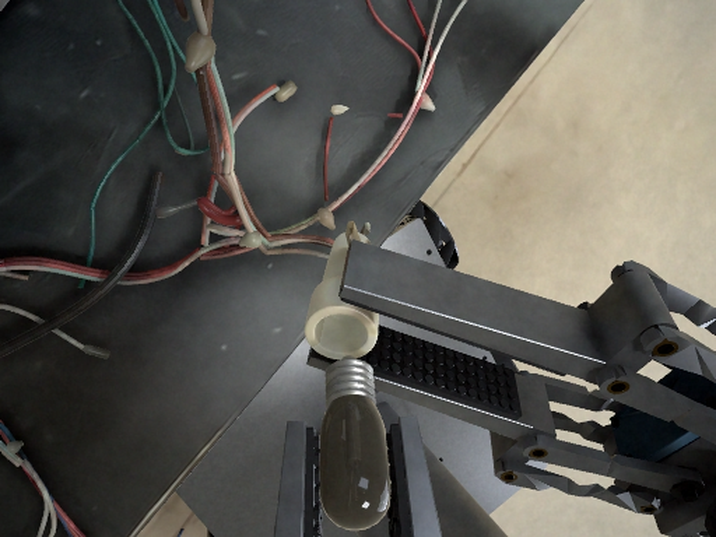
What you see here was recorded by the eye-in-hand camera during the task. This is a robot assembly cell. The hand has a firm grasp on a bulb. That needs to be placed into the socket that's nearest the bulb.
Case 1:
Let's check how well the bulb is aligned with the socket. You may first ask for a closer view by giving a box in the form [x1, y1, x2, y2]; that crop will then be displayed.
[170, 200, 490, 520]
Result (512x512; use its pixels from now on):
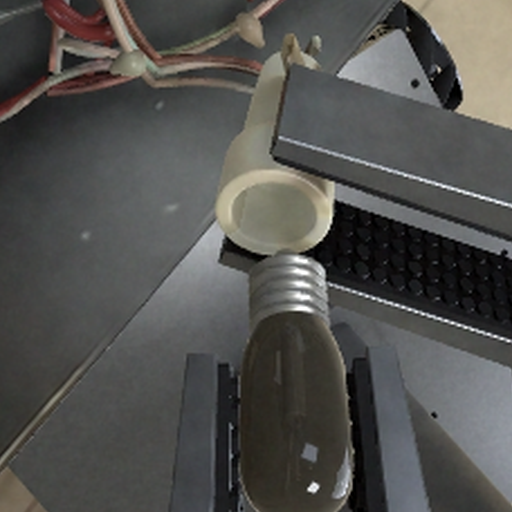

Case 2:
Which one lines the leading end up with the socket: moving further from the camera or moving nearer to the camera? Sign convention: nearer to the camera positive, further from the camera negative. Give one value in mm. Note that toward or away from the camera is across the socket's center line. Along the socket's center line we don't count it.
4.6

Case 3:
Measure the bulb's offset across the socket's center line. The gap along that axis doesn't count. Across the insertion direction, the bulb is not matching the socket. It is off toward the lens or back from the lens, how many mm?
Back from the lens, 4.6 mm.

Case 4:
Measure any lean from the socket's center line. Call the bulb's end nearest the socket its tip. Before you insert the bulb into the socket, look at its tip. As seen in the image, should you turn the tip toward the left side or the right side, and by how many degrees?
The right side, 8 degrees

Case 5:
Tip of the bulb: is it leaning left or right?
Left.

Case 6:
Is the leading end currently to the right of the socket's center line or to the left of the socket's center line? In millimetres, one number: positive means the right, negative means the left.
3.1

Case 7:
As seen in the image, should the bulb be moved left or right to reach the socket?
Left

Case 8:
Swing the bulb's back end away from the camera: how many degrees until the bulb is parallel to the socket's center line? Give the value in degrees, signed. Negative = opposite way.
-7

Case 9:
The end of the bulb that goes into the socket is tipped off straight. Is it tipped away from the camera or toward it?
toward
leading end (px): (285, 254)
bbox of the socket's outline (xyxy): [231, 184, 315, 246]
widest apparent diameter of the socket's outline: 84 px
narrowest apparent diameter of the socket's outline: 61 px
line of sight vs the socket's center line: 43°
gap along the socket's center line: 4.6 mm
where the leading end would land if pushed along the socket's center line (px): (287, 236)
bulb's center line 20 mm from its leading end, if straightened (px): (275, 344)
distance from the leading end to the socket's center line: 5.6 mm
